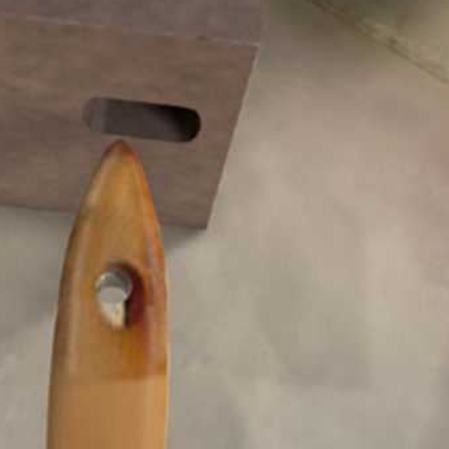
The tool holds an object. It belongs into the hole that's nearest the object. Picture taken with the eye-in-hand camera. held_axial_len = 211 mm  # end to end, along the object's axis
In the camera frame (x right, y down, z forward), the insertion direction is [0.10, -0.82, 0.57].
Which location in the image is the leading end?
[120, 142]
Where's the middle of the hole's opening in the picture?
[141, 120]
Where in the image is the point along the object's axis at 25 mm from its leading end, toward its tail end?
[114, 258]
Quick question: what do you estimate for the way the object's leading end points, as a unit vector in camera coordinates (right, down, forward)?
[0.03, -0.83, 0.56]
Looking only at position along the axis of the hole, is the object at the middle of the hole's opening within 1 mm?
no
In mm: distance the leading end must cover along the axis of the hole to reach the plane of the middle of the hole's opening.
7.2 mm
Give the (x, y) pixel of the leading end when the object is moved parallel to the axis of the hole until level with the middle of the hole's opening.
[124, 112]
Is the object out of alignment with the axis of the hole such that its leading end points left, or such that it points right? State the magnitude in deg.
4 degrees left
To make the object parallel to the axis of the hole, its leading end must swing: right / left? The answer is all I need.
right
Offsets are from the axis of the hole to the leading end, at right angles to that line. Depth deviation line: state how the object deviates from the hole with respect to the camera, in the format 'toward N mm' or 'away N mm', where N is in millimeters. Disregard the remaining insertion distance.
toward 2.2 mm
